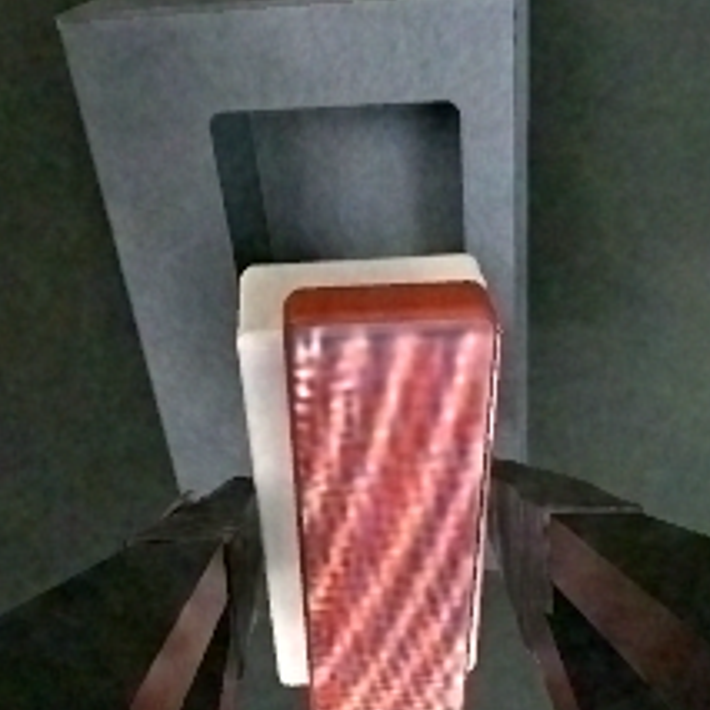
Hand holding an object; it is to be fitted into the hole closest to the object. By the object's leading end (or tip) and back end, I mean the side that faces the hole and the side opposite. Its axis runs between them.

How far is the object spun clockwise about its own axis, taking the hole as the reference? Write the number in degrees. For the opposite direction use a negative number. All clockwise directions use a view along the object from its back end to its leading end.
4.5
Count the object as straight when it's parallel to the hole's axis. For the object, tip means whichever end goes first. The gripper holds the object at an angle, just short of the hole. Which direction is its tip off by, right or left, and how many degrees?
Left, 15.9 degrees
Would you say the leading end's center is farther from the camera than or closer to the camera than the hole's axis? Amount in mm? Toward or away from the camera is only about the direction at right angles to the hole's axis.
farther, 14 mm
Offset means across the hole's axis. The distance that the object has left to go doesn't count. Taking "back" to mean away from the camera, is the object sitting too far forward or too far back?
too far back
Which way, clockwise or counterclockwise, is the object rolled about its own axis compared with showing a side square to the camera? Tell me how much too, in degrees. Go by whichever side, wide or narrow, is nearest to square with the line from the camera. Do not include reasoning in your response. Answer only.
clockwise, 4.3°
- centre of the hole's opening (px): [355, 337]
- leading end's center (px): [364, 449]
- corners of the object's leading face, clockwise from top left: [240, 262], [476, 249], [457, 588], [279, 601]
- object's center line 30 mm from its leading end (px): [380, 576]
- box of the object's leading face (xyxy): [240, 249, 476, 601]
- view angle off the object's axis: 37.4°
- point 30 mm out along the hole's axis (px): [310, 437]
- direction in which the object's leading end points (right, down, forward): [-0.07, -0.63, 0.77]
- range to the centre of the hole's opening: 15.7 cm
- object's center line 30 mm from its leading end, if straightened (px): [322, 566]
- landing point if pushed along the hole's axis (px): [374, 422]
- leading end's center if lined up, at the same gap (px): [344, 361]
